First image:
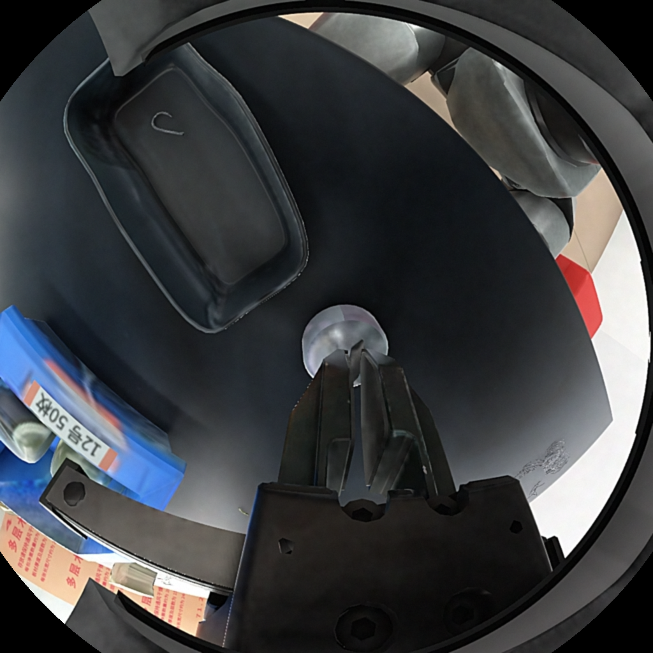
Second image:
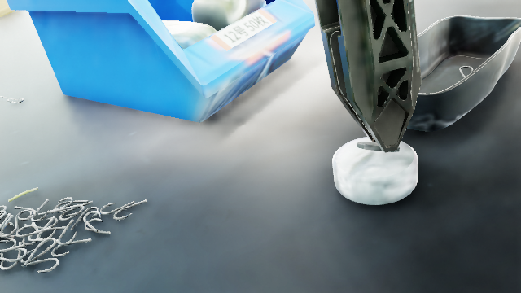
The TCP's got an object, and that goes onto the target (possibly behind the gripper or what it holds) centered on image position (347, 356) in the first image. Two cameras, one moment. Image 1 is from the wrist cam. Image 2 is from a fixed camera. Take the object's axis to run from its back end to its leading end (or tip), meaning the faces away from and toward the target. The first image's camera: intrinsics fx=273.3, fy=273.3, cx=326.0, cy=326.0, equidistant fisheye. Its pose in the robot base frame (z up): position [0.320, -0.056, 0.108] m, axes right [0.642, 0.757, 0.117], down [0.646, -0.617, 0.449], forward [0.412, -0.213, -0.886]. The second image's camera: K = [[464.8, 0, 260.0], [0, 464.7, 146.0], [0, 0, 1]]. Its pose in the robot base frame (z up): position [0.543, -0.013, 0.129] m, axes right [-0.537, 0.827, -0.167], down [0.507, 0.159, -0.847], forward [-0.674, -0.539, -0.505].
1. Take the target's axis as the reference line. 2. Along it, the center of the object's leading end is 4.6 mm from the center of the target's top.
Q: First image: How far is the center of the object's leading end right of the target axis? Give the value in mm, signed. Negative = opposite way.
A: +3
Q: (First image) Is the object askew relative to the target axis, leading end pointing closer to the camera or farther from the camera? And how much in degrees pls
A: 21° farther
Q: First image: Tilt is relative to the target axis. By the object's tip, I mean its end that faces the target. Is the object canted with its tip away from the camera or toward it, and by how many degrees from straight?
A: Tip away from the camera, 21°
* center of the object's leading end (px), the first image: (355, 360)
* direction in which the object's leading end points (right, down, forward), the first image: [0.02, -0.13, 0.99]
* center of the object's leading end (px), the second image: (377, 149)
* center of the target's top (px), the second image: (373, 155)
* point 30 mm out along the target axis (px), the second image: (370, 94)
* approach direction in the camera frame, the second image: [0.17, 0.85, 0.50]
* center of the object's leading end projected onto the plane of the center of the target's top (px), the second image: (377, 157)
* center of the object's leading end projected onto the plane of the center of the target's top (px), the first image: (353, 354)
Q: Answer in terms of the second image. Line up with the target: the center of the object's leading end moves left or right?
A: left
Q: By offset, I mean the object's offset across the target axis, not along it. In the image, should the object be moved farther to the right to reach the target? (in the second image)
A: No
